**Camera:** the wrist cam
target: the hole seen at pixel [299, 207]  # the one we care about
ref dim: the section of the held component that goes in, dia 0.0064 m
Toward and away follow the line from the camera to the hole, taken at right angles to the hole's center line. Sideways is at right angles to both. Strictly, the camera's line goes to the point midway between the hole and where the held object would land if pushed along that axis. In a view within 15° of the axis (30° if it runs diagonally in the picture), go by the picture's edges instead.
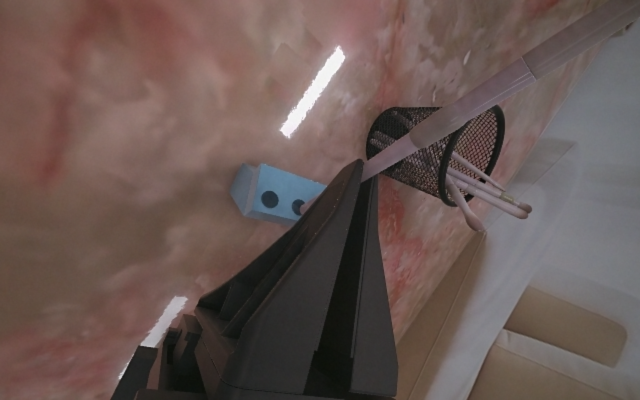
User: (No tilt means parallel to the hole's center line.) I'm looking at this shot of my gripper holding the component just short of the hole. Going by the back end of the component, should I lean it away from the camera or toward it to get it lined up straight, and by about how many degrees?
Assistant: Toward the camera, 5°
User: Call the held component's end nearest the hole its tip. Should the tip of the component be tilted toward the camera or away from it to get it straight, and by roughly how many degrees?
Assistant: Away from the camera, 5°
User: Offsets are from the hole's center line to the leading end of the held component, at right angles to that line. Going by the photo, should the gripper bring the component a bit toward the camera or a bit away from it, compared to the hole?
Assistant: A bit away from the camera, 7 mm.
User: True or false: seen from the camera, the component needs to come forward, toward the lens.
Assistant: False
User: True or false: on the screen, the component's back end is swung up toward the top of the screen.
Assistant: True
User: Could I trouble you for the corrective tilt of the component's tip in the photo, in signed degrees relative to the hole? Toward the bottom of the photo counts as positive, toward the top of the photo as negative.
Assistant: -4°
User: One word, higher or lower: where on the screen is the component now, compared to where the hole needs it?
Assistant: lower
